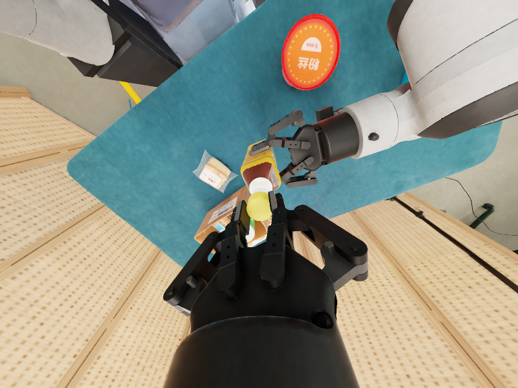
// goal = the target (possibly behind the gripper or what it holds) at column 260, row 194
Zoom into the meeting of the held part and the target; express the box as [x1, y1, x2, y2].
[200, 140, 300, 240]
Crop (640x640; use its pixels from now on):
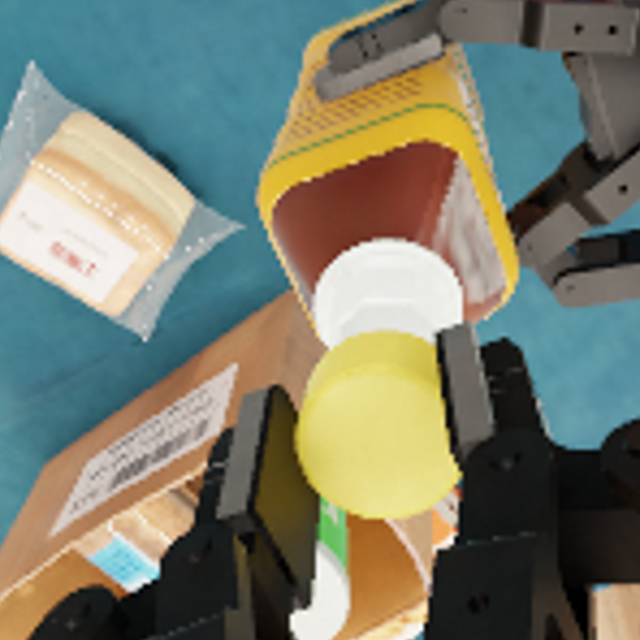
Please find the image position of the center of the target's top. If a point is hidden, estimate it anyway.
[387, 349]
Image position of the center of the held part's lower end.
[387, 404]
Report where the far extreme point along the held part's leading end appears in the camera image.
[385, 476]
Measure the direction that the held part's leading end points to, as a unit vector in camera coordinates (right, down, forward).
[0.07, -0.37, 0.93]
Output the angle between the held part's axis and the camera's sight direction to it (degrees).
25
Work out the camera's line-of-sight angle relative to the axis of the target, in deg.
30
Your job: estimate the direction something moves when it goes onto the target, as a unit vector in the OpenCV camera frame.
[0.02, -0.50, 0.86]
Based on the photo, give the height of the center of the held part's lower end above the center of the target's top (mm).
17.3
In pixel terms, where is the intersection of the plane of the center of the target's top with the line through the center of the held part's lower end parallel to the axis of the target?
[387, 358]
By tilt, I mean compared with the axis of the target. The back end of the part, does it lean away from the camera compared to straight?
No
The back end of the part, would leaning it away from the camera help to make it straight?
Yes
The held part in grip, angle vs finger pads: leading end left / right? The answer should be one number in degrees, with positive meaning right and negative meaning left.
1
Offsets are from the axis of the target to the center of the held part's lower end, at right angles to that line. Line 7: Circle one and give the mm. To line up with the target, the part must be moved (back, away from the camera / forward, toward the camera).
Forward, toward the camera, 2.0 mm
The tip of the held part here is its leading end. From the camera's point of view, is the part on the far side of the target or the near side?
The far side
